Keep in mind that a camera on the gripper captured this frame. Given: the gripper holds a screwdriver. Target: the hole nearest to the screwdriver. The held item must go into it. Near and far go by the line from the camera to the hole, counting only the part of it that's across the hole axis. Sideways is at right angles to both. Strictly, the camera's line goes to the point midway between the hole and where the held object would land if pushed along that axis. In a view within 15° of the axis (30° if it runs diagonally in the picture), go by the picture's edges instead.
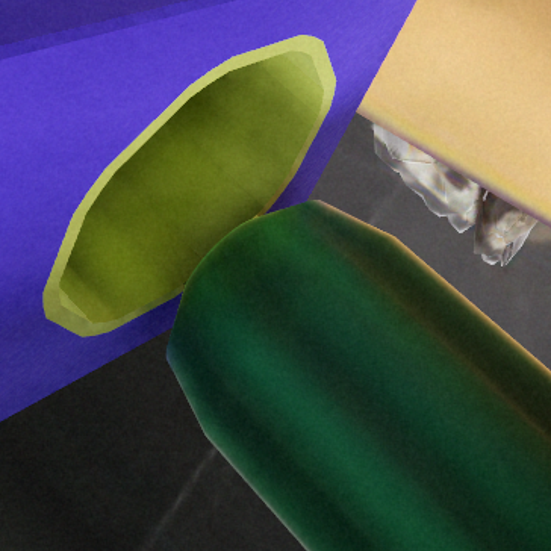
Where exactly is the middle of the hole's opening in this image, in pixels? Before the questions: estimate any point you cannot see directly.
[200, 191]
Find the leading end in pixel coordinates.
[225, 260]
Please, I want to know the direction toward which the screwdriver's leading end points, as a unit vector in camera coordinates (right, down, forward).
[-0.69, -0.63, 0.36]
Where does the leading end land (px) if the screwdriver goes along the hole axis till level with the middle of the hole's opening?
[213, 248]
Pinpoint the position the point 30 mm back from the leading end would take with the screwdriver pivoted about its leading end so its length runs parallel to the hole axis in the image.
[489, 519]
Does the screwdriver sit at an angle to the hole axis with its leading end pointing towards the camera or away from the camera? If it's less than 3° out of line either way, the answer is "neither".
neither
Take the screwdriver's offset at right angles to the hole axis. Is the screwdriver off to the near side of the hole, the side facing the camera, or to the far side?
far
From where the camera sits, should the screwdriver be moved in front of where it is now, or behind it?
in front
